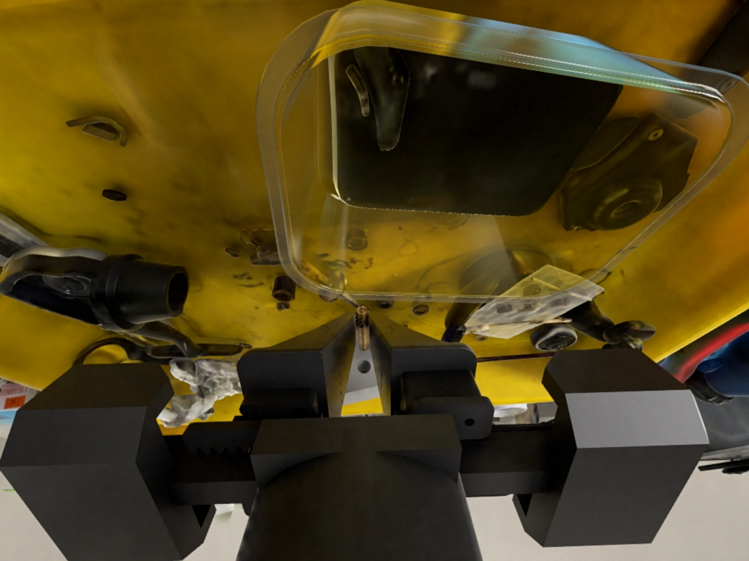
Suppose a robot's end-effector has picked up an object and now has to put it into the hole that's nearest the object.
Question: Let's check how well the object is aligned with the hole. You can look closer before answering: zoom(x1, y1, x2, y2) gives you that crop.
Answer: zoom(300, 300, 400, 400)
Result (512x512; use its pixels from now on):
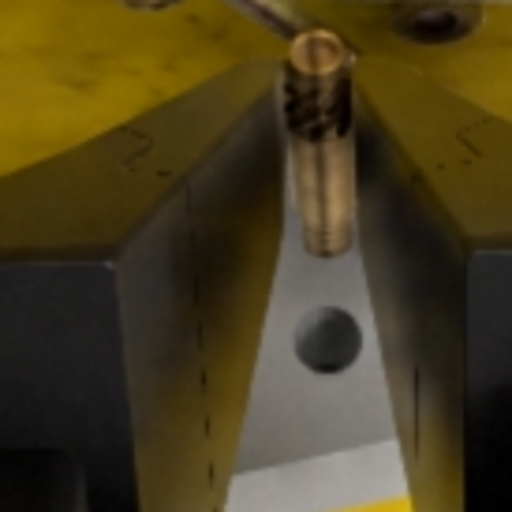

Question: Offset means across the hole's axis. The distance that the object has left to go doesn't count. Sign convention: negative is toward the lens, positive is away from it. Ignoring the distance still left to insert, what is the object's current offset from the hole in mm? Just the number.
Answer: 8

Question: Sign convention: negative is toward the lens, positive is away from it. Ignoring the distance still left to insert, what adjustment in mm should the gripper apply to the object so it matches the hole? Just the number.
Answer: -8

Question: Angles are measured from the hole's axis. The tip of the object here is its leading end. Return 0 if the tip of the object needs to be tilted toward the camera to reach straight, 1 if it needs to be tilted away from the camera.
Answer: 1

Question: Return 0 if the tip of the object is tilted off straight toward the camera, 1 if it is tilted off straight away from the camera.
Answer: 0
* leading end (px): [327, 234]
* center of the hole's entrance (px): [327, 339]
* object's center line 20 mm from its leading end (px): [321, 129]
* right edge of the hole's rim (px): [362, 339]
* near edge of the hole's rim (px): [327, 374]
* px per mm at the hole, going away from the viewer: 7.9
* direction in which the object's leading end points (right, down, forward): [0.01, 0.72, 0.69]
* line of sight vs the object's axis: 35 degrees
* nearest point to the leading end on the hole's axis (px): [328, 299]
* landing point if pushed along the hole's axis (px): [326, 277]
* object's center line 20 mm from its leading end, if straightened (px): [328, 158]
